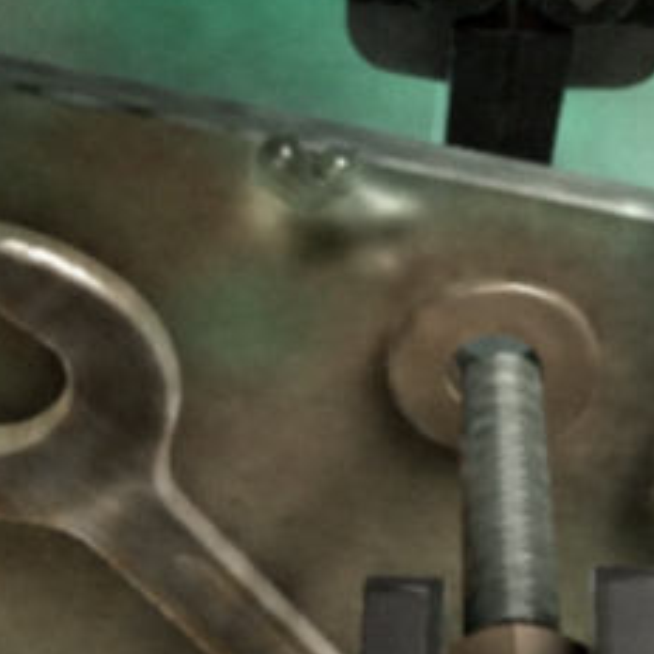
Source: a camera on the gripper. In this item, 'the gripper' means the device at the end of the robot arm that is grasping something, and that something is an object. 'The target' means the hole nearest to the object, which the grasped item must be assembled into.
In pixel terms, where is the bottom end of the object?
(500, 379)
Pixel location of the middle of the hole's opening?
(494, 375)
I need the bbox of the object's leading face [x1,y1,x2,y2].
[459, 348, 541, 409]
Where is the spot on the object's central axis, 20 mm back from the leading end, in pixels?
(506, 511)
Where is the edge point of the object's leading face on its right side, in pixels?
(542, 376)
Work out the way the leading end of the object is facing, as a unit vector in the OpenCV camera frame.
[-0.05, -0.68, 0.73]
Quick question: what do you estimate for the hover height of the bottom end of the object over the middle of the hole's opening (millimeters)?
3
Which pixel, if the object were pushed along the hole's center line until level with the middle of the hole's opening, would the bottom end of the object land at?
(499, 362)
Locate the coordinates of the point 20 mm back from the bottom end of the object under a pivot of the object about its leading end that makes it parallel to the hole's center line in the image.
(510, 498)
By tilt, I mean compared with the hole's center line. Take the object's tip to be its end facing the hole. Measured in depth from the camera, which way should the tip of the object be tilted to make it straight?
Away from the camera
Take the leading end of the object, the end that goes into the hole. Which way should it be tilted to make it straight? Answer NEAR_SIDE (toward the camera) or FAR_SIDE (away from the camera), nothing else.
FAR_SIDE
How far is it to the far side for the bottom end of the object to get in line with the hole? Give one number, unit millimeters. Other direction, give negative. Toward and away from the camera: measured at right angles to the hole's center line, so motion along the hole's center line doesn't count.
2
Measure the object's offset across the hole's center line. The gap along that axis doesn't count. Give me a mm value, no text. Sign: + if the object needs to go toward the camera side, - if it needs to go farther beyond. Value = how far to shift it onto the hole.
-2
